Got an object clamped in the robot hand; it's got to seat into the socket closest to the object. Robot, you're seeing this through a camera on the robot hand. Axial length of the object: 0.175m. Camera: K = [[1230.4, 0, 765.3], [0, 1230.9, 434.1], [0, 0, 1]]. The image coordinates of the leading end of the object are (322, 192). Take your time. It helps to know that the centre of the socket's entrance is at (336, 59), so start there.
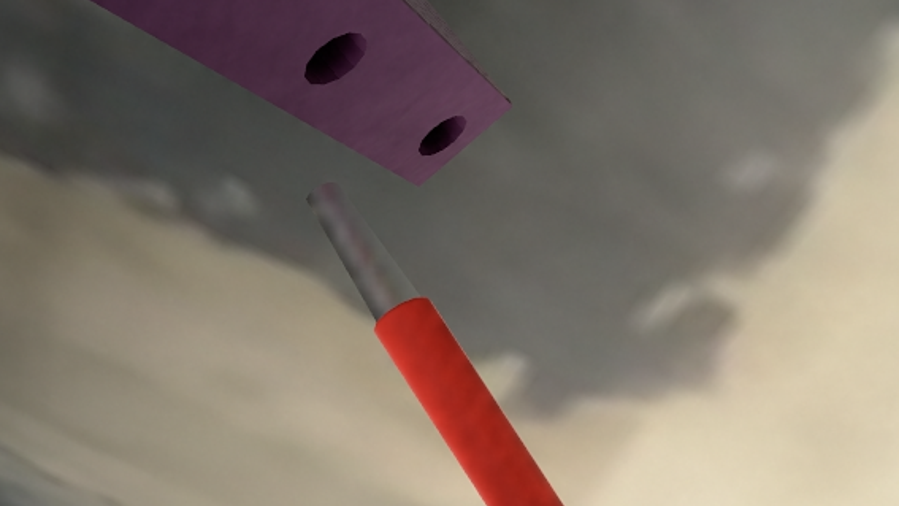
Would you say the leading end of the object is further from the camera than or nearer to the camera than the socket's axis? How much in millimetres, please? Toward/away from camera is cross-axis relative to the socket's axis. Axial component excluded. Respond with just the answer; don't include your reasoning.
5 mm nearer
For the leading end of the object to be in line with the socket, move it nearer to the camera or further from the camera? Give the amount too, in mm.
5 mm further
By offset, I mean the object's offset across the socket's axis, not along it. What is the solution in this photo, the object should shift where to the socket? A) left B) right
B
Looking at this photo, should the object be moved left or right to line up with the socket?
It should be moved right.
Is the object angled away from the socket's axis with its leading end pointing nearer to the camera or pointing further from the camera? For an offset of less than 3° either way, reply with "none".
none
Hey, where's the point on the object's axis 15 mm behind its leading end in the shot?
(406, 322)
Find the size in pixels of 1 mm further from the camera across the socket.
5.1
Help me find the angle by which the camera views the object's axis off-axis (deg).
65.5
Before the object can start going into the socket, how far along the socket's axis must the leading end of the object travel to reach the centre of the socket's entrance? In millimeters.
12 mm
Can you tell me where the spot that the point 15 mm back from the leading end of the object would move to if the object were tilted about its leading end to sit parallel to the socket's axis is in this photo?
(420, 313)
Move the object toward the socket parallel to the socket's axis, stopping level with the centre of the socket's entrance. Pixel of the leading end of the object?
(243, 95)
